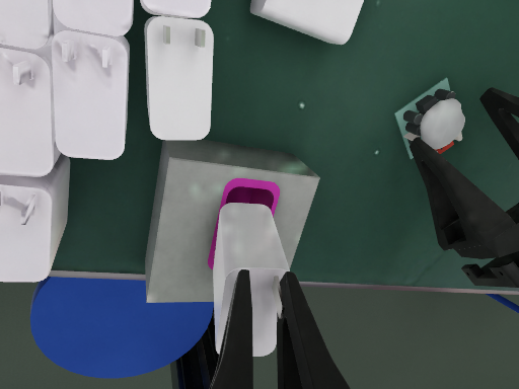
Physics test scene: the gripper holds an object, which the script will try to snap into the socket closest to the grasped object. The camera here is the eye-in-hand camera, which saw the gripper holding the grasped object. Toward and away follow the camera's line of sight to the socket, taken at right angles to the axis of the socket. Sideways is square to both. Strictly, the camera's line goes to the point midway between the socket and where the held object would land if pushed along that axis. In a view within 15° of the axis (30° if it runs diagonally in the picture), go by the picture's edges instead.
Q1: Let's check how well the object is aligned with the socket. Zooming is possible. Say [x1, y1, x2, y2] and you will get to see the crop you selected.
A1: [90, 130, 340, 380]
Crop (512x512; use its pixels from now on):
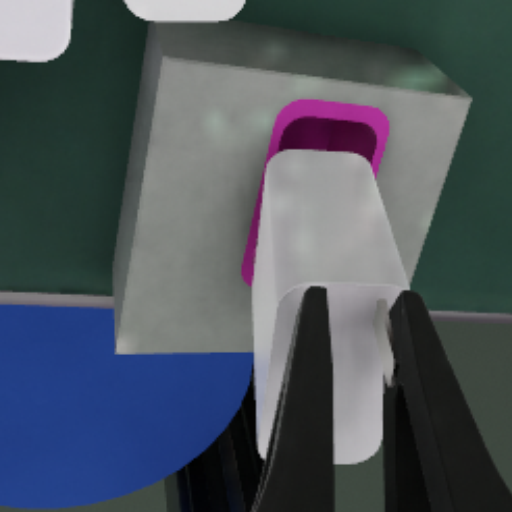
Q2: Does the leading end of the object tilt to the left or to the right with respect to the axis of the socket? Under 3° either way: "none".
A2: Right
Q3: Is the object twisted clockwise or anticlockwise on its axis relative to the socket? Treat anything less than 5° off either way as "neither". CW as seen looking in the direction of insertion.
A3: Anticlockwise
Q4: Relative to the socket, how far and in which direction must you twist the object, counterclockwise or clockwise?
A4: Twist it 6° clockwise.
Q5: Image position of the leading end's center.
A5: (309, 233)
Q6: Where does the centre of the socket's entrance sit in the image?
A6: (314, 201)
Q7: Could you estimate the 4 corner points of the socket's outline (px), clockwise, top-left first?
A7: (286, 113), (382, 124), (338, 278), (248, 275)
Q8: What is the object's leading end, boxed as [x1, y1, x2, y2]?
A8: [249, 146, 375, 308]
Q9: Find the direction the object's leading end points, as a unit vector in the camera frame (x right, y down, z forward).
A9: [-0.14, -0.47, 0.87]
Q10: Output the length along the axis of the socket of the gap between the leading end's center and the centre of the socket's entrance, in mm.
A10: 14.1 mm
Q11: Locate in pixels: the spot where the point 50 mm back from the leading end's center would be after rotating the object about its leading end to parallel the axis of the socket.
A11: (371, 366)
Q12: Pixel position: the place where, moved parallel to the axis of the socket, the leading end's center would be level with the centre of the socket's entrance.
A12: (297, 206)
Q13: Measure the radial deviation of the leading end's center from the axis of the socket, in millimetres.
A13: 4.9 mm
